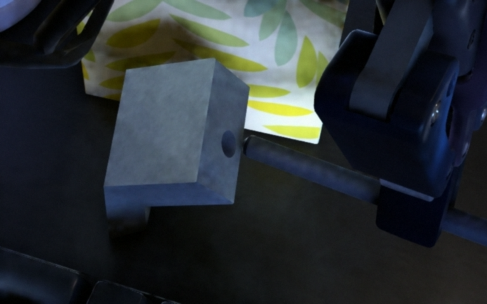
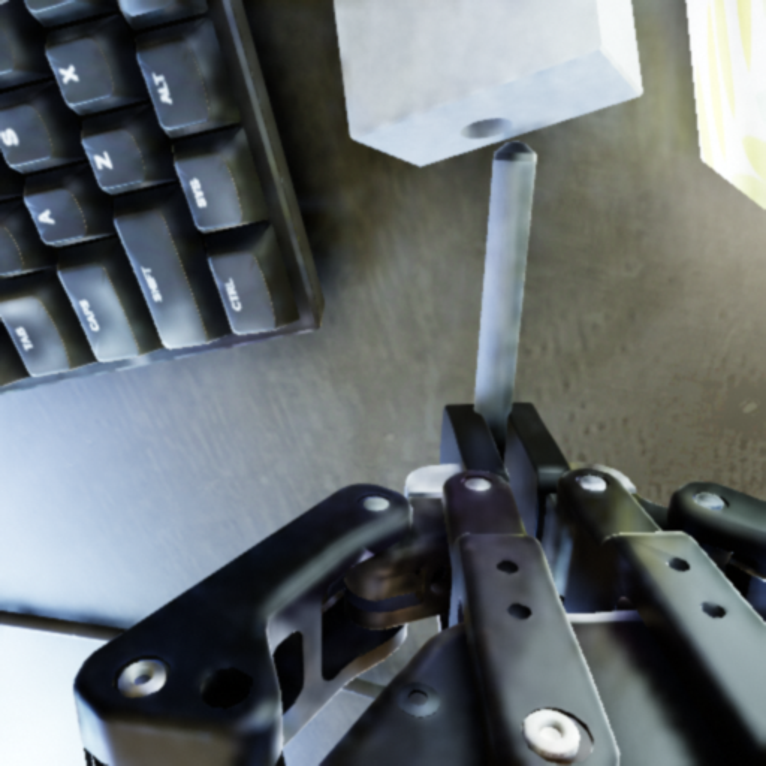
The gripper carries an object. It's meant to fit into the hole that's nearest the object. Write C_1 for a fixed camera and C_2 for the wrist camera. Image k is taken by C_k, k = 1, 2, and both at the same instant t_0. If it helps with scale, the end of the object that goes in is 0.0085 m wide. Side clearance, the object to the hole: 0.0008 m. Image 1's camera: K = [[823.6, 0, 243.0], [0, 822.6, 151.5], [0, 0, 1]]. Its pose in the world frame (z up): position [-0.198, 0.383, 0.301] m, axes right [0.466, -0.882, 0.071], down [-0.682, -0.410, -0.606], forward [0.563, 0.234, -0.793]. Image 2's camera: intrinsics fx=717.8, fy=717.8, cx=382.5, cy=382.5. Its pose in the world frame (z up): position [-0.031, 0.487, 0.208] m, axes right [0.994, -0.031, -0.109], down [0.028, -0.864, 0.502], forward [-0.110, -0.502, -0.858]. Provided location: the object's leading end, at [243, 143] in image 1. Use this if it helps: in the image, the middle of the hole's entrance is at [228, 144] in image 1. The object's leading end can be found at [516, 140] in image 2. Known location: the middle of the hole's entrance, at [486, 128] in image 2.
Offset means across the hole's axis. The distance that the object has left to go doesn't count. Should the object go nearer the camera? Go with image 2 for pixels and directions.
Yes
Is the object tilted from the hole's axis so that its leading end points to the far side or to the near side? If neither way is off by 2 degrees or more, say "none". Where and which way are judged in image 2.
Near side
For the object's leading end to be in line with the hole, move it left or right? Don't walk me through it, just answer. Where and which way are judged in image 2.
Left
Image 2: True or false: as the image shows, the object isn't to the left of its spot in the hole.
True
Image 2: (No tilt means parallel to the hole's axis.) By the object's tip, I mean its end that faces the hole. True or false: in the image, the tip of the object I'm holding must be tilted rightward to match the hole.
False
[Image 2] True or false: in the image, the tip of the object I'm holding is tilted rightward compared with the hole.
True
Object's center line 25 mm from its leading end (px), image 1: [302, 165]
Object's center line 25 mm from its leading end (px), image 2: [505, 265]
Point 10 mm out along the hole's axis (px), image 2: [492, 180]
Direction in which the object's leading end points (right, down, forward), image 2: [0.03, -0.94, -0.34]
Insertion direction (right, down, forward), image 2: [-0.12, -0.99, 0.02]
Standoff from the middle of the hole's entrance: 1.4 mm
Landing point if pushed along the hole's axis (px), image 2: [515, 133]
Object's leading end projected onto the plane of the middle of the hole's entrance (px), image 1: [240, 143]
